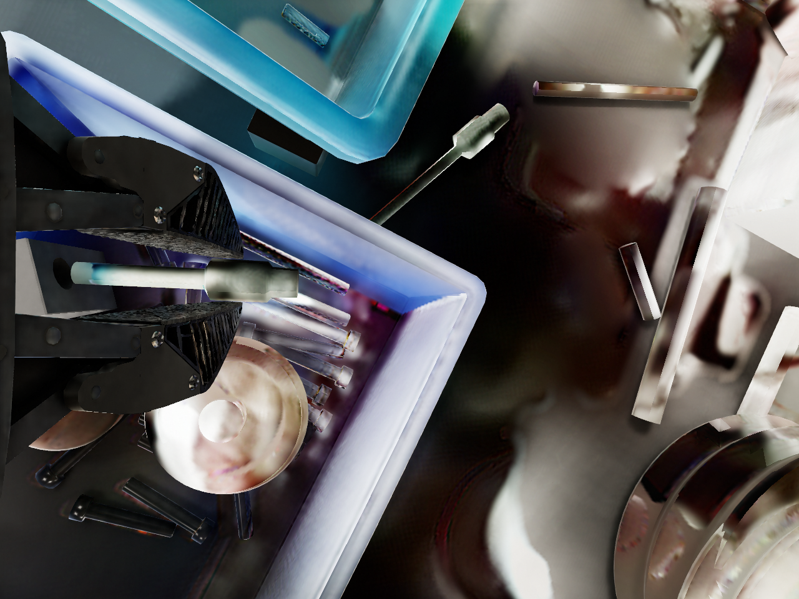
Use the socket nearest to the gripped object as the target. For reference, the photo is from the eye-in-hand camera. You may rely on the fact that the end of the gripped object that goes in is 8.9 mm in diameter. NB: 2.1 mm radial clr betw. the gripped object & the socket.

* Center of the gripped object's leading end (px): (76, 272)
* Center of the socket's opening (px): (63, 273)
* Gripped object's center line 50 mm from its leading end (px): (206, 279)
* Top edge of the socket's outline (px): (57, 257)
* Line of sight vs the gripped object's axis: 63 degrees
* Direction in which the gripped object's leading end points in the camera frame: [-0.99, -0.04, -0.16]
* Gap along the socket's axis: 3.9 mm
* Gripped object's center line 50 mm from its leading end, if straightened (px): (203, 248)
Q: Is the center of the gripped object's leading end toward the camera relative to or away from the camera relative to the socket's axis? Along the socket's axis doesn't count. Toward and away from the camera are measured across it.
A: Away
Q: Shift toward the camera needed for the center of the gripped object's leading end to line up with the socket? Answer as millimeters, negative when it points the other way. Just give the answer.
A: 2.1
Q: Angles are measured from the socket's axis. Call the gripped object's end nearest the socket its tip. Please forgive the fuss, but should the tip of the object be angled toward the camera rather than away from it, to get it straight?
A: Yes
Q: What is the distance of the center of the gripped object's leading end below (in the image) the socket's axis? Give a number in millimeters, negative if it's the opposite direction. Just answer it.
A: 0.7
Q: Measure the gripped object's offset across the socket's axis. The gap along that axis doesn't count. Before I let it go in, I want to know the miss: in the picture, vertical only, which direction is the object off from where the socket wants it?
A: Down
